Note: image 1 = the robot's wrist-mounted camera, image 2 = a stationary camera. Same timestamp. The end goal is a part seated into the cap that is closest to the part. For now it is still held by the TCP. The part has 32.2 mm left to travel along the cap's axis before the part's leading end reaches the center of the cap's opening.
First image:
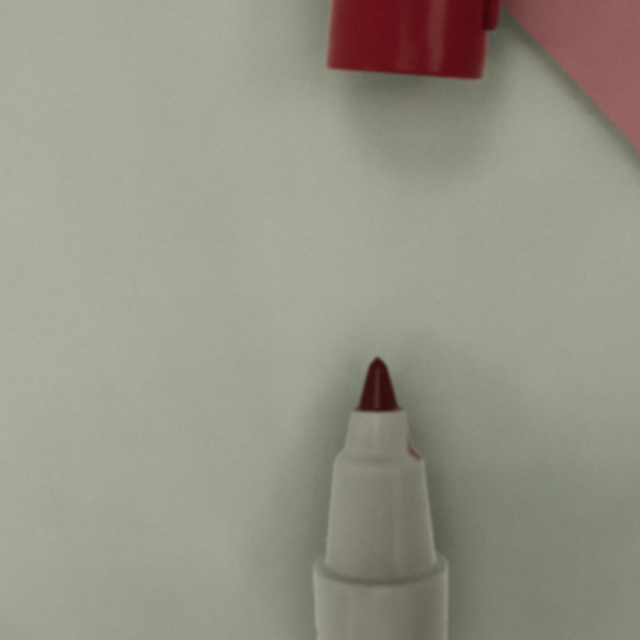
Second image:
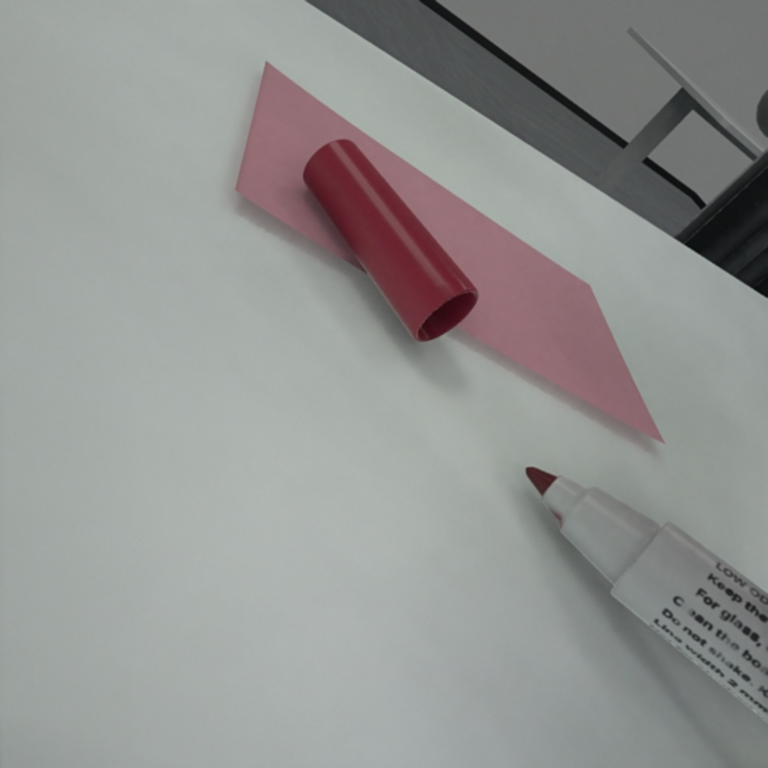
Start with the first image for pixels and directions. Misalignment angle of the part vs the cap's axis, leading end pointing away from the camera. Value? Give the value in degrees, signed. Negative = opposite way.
15
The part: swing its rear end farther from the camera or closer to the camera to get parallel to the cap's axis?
Farther
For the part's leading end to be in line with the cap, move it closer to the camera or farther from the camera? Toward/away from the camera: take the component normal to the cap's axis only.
Closer
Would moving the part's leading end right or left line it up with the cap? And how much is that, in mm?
0.5 mm right
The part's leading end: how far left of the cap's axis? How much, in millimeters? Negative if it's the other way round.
0.5
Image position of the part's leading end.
(377, 355)
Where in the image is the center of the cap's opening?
(404, 74)
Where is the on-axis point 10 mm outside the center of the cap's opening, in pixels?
(396, 171)
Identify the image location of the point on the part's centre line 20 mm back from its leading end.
(379, 522)
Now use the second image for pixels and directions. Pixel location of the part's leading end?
(525, 467)
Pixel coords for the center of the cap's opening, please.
(447, 316)
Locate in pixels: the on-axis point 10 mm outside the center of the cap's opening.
(477, 355)
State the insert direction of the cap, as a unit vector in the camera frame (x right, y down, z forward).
[-0.55, -0.77, 0.32]
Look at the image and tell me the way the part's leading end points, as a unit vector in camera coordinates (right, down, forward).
[-0.72, -0.58, 0.38]
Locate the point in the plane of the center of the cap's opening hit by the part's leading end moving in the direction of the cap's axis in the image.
(427, 337)
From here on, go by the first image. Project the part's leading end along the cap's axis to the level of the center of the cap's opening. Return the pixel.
(399, 73)
